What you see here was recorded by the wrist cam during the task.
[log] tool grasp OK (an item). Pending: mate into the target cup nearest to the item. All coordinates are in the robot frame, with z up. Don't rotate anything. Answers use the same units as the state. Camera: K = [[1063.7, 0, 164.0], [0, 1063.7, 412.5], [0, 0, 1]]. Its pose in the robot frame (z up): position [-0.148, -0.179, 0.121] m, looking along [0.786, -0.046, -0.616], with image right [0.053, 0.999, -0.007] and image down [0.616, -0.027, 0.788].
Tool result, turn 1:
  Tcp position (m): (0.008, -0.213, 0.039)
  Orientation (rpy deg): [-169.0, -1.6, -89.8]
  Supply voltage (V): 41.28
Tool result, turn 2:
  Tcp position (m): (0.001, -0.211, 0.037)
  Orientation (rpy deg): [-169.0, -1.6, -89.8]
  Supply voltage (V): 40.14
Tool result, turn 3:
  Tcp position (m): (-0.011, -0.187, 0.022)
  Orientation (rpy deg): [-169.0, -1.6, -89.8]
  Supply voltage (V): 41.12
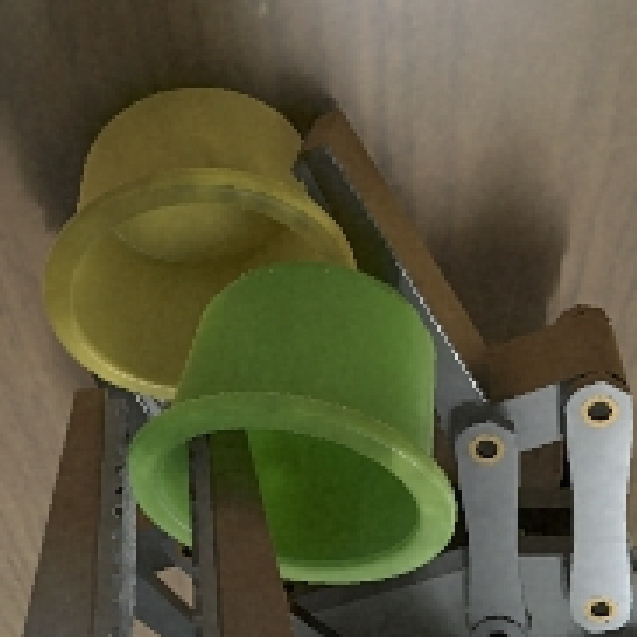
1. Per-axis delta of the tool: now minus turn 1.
(-0.019, 0.026, -0.017)
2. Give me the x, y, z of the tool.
(-0.011, -0.187, 0.022)
